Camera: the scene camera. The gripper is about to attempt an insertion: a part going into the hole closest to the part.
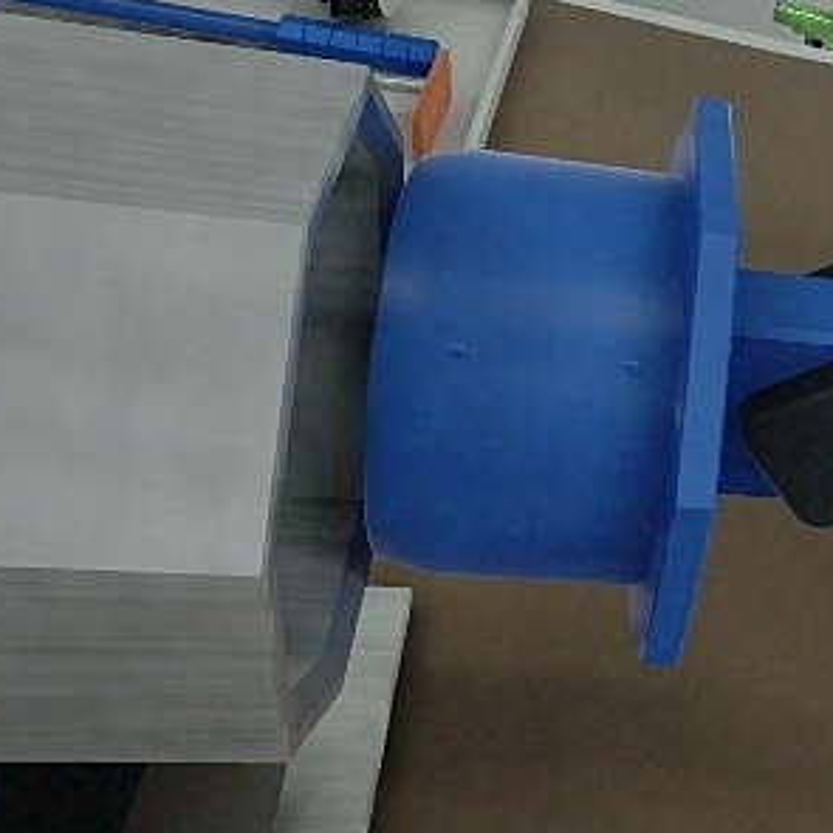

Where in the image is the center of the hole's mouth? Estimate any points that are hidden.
(354, 406)

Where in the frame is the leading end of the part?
(404, 355)

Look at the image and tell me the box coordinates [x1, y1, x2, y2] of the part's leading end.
[362, 152, 437, 560]

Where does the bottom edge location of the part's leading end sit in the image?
(381, 558)

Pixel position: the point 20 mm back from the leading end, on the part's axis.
(582, 371)

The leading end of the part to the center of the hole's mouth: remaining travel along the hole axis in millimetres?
1.2 mm

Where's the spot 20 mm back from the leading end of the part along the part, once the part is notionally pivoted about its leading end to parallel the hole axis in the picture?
(582, 370)

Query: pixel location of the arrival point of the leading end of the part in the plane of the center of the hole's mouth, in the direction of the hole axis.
(393, 354)

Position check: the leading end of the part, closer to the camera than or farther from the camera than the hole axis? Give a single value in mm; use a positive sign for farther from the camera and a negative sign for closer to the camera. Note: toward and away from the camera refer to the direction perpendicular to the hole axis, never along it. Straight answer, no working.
23.3

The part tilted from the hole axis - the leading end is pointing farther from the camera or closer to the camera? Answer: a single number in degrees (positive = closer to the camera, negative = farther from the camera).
-1

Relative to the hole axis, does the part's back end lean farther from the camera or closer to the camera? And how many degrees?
1° closer

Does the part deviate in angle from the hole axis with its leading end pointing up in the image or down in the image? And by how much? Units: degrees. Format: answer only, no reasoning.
0°

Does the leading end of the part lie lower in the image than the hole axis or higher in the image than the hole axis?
higher

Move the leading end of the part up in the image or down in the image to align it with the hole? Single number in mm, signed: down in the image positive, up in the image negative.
5.6

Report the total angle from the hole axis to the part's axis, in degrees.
1
